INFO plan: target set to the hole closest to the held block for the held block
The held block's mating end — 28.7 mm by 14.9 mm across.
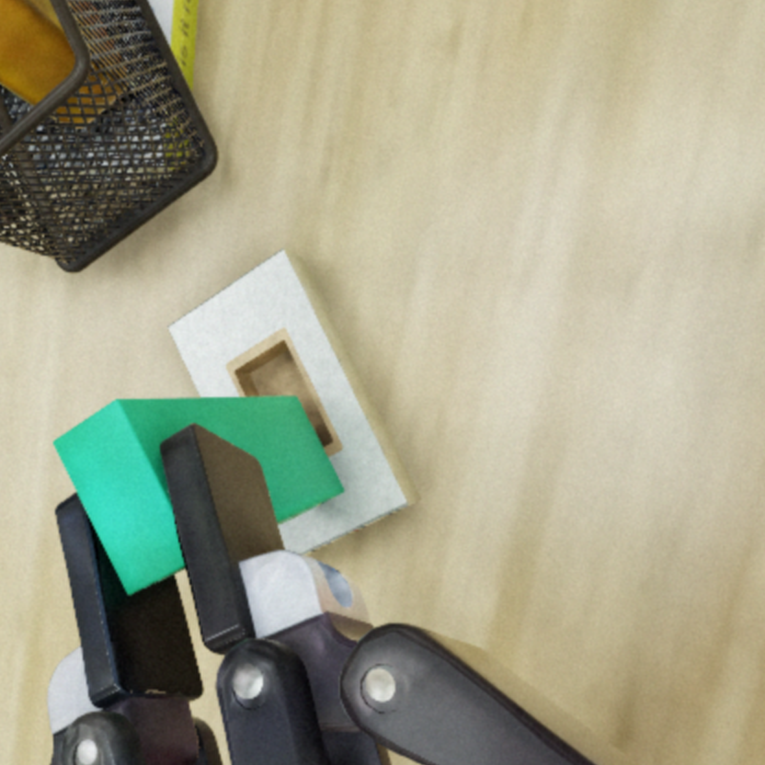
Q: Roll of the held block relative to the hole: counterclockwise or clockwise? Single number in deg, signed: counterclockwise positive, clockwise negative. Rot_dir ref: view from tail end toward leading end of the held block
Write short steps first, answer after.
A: Across its leading end, its midline runs from [273, 408] to [322, 504]
Matched to the hole, that would run from [274, 408] to [322, 504]
So it's rolled about 0°
Answer: 0
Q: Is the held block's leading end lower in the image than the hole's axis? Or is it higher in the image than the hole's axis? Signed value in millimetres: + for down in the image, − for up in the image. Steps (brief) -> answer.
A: Leading end at [298, 456], hole at [282, 405]
Gap along the axis ≈ 3.6 mm
Pushed straight in, it lands at [302, 455]
Its miss has a component of 50.1 px down in the image
Scale that way ≈ 3.71 px/mm
Offset = 50.1 / 3.71 = 13.5 mm
Answer: 13.5
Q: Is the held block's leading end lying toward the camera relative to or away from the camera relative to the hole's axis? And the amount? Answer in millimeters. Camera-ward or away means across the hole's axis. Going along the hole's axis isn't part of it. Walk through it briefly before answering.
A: Leading end at [298, 456], hole at [282, 405]
Gap along the axis ≈ 3.6 mm
Pushed straight in, it lands at [302, 455]
Its miss has a component of 20.6 px toward the camera
Scale that way ≈ 3.45 px/mm
Offset = 20.6 / 3.45 = 6.0 mm
Answer: toward, 6.0 mm
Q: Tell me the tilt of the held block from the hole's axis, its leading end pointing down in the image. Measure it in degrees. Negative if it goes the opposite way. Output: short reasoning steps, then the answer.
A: Leading end at [298, 456]
50 mm back along its center line: [221, 473]
If it were straight, that would be at [215, 462]
The difference has a component of 11.0 px down in the image
At about 4.81 px/mm, that's 11.0 / 4.81 = 2.3 mm
Its tail end leans asin(2.3 / 50) = 3° that way, so its leading end points up in the image
Answer: -3
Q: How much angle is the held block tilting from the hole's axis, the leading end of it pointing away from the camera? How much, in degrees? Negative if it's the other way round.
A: 2
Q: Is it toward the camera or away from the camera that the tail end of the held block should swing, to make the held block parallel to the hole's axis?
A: away
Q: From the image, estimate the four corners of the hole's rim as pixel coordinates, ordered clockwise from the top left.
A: [233, 370], [284, 339], [334, 442], [280, 470]
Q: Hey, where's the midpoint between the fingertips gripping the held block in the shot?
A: [156, 479]
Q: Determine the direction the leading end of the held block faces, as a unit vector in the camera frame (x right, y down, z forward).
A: [0.37, -0.15, 0.92]
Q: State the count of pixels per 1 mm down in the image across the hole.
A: 3.7
